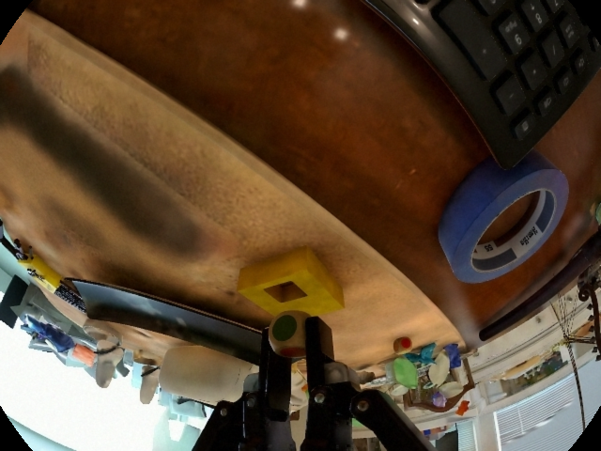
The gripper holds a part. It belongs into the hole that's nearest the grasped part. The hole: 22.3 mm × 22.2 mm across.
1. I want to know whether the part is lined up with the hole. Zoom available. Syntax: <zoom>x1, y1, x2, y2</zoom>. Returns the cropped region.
<zoom>190, 230, 350, 390</zoom>
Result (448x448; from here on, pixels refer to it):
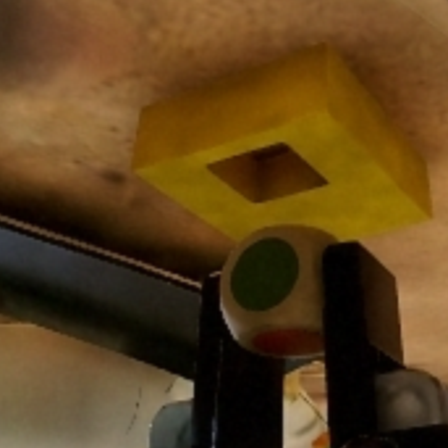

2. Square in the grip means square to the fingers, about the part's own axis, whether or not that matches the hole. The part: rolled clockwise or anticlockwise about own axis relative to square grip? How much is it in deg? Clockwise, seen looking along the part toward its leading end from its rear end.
Clockwise, 1 degree

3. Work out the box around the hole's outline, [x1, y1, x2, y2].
[201, 141, 331, 204]

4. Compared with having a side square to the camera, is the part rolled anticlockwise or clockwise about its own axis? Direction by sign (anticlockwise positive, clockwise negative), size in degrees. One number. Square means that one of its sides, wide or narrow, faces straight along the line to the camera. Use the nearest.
29

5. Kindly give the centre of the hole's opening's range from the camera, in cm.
16.1 cm

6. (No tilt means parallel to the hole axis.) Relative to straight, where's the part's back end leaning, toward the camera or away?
It's leaning toward the camera.

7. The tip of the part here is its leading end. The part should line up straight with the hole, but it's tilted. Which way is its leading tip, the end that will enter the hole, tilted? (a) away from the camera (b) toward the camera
a

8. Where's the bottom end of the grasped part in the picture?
[291, 246]

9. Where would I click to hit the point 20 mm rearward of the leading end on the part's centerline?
[290, 337]

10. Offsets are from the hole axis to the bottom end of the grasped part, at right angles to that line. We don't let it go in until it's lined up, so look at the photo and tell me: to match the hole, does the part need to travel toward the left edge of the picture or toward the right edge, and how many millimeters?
Toward the left edge, 5.5 mm

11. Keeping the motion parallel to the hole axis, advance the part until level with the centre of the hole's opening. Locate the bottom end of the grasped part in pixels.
[292, 152]

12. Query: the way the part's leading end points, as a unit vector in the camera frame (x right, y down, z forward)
[-0.01, -0.64, 0.76]

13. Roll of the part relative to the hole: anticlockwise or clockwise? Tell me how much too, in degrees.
Clockwise, 1 degree

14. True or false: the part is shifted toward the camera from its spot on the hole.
True

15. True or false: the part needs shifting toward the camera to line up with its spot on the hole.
False

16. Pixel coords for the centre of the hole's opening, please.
[267, 175]

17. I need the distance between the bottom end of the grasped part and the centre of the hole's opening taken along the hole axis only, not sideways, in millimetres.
22.9 mm

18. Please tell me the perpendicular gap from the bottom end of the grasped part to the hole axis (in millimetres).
11.9 mm
